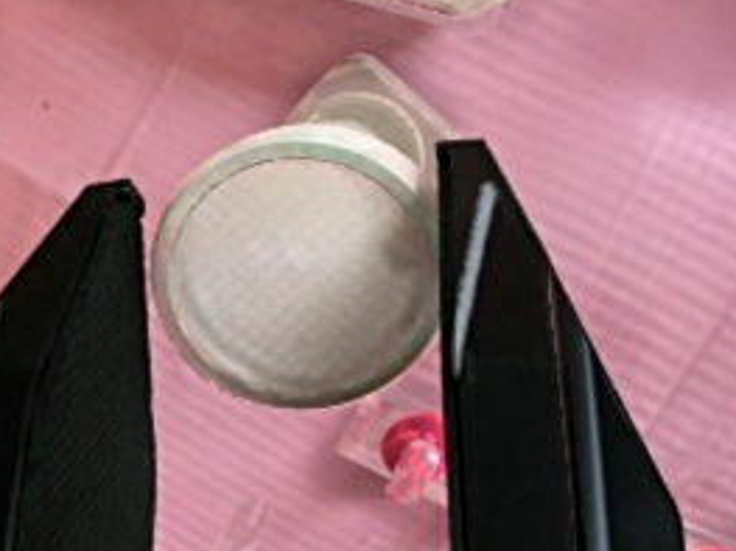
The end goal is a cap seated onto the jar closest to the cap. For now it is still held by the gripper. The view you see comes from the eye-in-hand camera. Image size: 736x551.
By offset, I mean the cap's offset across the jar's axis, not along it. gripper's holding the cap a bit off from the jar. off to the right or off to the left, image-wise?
to the right
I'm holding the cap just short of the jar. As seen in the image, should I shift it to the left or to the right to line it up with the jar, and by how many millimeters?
To the left, 12.6 mm
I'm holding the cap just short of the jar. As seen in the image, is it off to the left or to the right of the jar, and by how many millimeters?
To the right, 12.6 mm
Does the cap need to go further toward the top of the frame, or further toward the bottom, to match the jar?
Further toward the bottom
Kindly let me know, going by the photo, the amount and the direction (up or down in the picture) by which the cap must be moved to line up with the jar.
Down, 1.5 mm
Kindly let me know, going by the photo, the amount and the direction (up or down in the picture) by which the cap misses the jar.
Up, 1.5 mm
